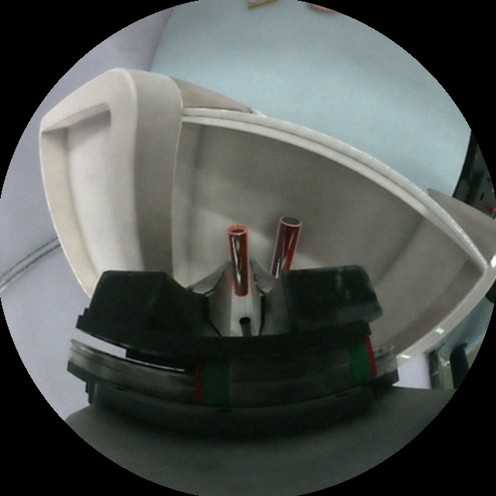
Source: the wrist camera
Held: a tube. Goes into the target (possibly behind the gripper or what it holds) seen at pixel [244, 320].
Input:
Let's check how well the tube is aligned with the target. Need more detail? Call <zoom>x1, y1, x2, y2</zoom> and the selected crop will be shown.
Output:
<zoom>180, 260, 280, 360</zoom>
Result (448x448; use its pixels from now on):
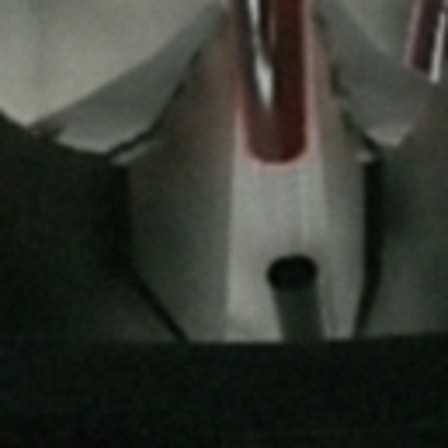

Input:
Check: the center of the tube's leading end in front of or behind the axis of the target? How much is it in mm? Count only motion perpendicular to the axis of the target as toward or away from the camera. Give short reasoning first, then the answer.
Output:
Leading end at [284, 240], target at [291, 272]
Gap along the axis ≈ 15.5 mm
Pushed straight in, it lands at [292, 279]
Its miss has a component of 7.2 px toward the viewer
Scale that way ≈ 2.96 px/mm
Offset = 7.2 / 2.96 = 2.4 mm
Answer: In front, 2.4 mm

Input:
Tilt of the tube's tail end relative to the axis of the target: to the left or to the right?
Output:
Right

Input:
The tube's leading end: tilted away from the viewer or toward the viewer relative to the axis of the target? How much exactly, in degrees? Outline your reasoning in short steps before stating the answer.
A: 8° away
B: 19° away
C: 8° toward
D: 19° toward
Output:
Leading end at [284, 240]
50 mm back along its center line: [273, 94]
If it were straight, that would be at [254, 75]
The difference has a component of 20.1 px toward the viewer
At about 2.98 px/mm, that's 20.1 / 2.98 = 6.7 mm
Its tail end leans asin(6.7 / 50) = 8° that way, so its leading end points away from the viewer
Answer: A

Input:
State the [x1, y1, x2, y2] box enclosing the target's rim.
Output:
[268, 255, 314, 290]

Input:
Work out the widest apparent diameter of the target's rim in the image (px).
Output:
46 px

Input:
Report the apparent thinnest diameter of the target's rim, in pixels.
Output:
34 px

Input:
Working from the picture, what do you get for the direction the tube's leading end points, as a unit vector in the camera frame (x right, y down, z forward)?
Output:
[0.02, 0.83, 0.56]
